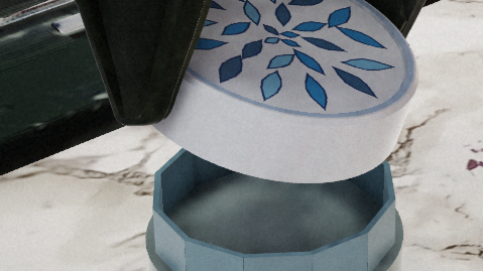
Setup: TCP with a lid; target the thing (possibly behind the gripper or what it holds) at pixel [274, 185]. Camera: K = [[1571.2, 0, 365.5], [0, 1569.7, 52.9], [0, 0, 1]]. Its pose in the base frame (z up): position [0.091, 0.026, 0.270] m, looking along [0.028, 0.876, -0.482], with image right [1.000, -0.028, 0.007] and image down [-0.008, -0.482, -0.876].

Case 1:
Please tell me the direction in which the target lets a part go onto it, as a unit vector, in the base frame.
[0.00, 0.00, -1.00]
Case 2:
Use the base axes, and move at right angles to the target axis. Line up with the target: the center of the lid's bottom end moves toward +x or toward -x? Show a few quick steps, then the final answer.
Move to the right ≈ 2.1 mm, along [1.00, 0.04, 0.00]
Move further from the camera ≈ 2.3 mm, along [-0.04, 1.00, 0.00]
x: 2.1 × 1.0 + 2.3 × -0.04 = 2.0 mm
Final answer: +x
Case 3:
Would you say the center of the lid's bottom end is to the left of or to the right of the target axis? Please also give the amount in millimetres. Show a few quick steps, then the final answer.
Leading end at (262, 92), target at (274, 185)
Gap along the axis ≈ 26.4 mm
Pushed straight on, it lands at (265, 191)
Its miss has a component of 9.0 px to the left
Scale that way ≈ 4.31 px/mm
Offset = 9.0 / 4.31 = 2.1 mm
Final answer: left, 2.1 mm
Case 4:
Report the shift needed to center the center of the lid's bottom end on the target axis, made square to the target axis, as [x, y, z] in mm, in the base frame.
[2.0, 2.3, 0.0]
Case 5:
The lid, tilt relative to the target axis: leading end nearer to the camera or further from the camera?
further
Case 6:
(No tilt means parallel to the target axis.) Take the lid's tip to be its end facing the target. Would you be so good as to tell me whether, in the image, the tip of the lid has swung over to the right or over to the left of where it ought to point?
It has swung 16° over to the left.
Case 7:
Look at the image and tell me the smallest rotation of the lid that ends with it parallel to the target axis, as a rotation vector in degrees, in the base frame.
[-3, -16, 0]
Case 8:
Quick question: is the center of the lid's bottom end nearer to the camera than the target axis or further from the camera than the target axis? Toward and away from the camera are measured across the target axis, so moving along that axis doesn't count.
nearer
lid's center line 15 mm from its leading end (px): (279, 37)
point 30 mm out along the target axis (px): (271, 73)
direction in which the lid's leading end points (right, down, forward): [-0.29, 0.82, 0.50]
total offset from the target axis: 3.1 mm
